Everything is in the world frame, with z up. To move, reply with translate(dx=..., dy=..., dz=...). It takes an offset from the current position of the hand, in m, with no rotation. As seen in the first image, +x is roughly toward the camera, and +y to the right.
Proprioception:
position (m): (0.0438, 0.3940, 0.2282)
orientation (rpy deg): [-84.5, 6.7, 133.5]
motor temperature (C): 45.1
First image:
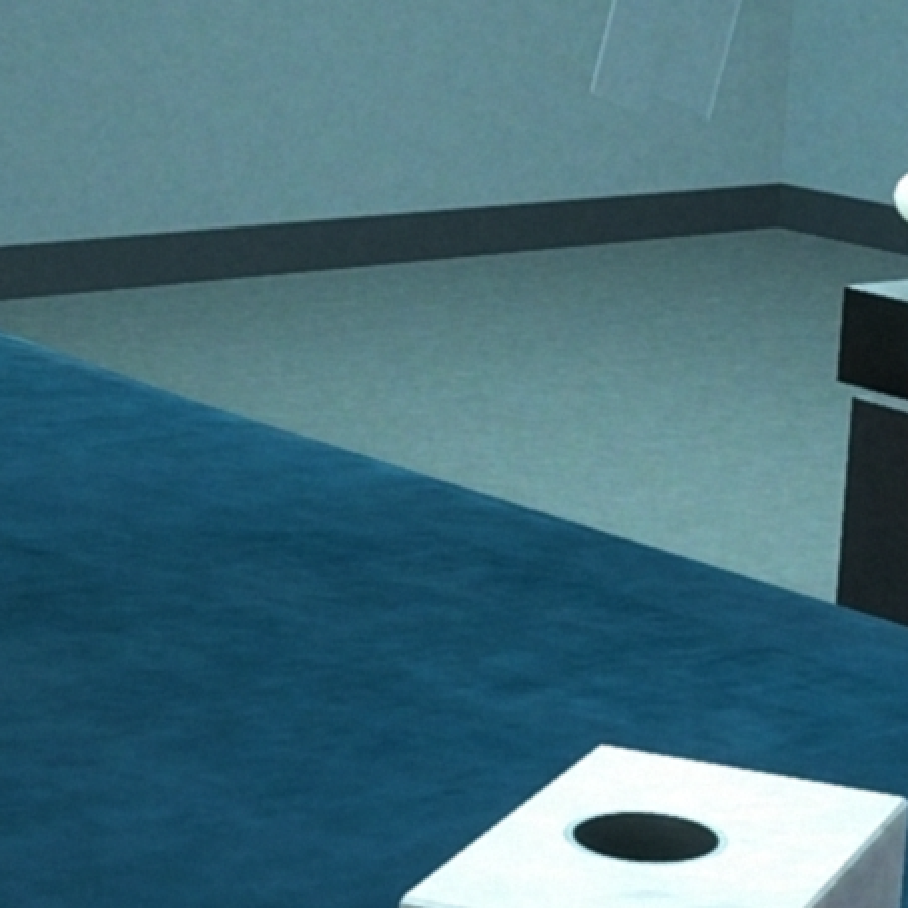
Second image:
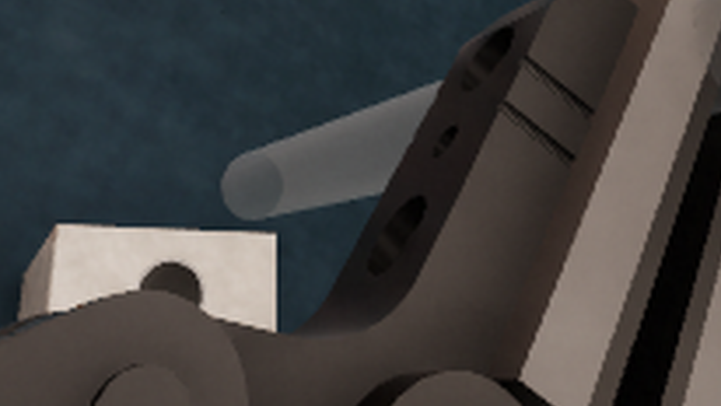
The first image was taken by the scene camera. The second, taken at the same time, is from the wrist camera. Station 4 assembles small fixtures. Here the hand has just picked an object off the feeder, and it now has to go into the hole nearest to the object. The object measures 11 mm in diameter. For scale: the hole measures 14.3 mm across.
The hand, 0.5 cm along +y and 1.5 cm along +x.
translate(dx=0.0150, dy=0.0050, dz=0.0000)
